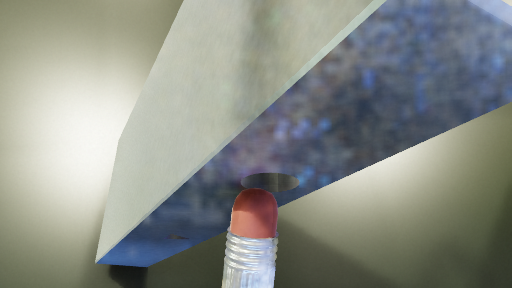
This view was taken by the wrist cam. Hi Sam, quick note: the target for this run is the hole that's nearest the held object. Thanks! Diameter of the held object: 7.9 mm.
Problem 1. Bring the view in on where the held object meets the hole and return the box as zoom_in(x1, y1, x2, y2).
zoom_in(180, 138, 330, 288)
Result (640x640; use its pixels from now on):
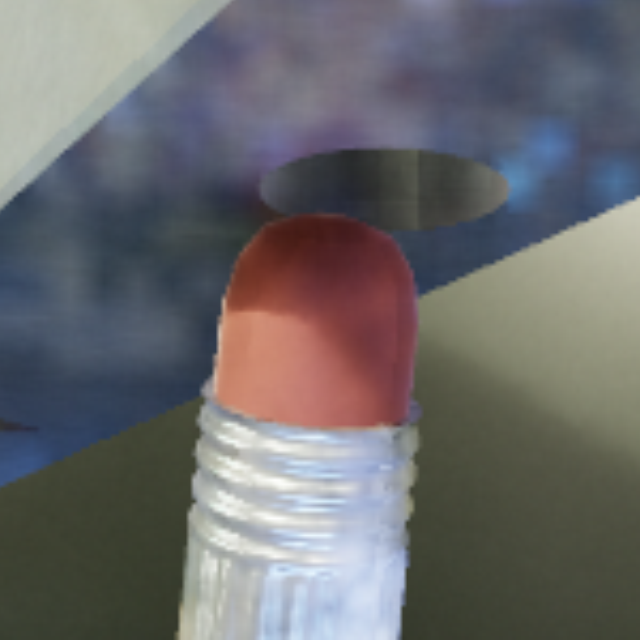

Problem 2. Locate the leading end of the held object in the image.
(330, 217)

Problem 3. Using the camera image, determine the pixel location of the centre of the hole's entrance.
(384, 192)

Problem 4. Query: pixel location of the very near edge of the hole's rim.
(386, 147)

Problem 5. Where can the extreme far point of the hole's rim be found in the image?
(382, 231)

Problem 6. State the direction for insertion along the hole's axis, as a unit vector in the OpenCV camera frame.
[0.02, -0.90, 0.43]

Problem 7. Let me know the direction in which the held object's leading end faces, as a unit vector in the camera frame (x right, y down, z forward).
[0.10, -0.99, -0.03]

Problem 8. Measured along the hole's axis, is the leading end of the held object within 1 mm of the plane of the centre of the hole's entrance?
Yes

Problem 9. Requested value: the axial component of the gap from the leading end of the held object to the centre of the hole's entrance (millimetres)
0.7 mm

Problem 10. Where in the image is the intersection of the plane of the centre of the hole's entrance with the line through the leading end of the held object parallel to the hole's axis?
(331, 197)

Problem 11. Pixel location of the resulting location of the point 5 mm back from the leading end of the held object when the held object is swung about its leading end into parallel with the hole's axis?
(328, 364)

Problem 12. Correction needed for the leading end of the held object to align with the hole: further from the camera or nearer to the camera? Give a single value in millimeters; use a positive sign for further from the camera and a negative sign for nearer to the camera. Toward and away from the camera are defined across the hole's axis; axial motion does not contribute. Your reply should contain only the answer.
-0.5

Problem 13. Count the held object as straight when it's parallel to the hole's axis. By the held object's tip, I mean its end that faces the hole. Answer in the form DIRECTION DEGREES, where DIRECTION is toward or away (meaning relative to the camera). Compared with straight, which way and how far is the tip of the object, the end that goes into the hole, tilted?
toward 27

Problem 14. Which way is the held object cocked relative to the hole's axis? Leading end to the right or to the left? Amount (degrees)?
Right, 6°

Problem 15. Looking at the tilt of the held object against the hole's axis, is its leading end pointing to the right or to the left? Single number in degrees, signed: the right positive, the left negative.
+6
